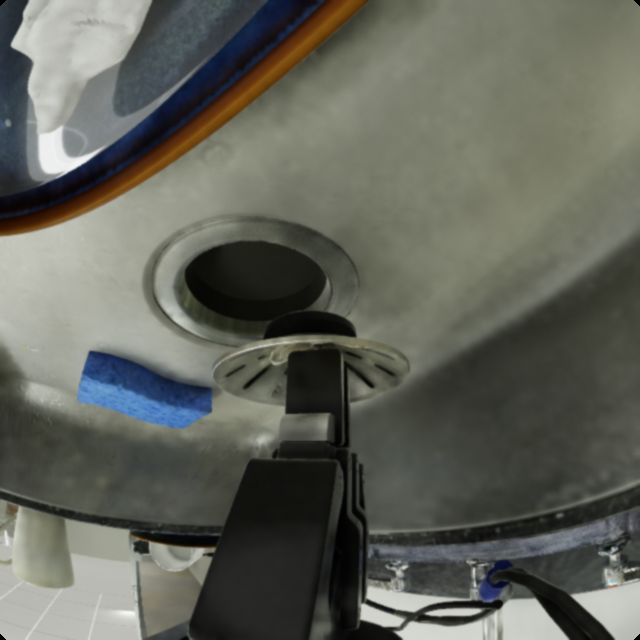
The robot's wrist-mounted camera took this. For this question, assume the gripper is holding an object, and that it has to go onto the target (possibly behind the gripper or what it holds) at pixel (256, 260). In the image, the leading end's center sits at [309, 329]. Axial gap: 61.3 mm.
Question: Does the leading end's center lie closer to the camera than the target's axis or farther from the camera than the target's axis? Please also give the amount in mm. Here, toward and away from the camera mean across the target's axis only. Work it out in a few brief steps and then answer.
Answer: Leading end at [309, 329], target at [256, 260]
Gap along the axis ≈ 61.3 mm
Pushed straight on, it lands at [302, 238]
Its miss has a component of 21.8 px closer to the camera
Scale that way ≈ 1.19 px/mm
Offset = 21.8 / 1.19 = 18.3 mm
Final answer: Closer, 18.3 mm
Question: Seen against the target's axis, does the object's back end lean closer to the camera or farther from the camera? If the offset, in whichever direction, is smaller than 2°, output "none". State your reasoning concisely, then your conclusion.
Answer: If it were straight, the object would be seen about 59° from end-on
It's seen about 62° from end-on
Its back end leans 62 - 59 = 3° farther from the camera, so its leading end points closer to the camera
Final answer: Farther
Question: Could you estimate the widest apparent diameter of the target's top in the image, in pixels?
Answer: 134 px
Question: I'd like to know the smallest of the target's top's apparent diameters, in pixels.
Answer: 94 px
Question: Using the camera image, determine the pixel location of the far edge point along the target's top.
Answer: [260, 300]
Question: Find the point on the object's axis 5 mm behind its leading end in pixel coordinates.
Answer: [309, 339]
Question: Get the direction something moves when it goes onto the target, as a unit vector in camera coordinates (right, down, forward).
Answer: [-0.08, -0.84, 0.53]
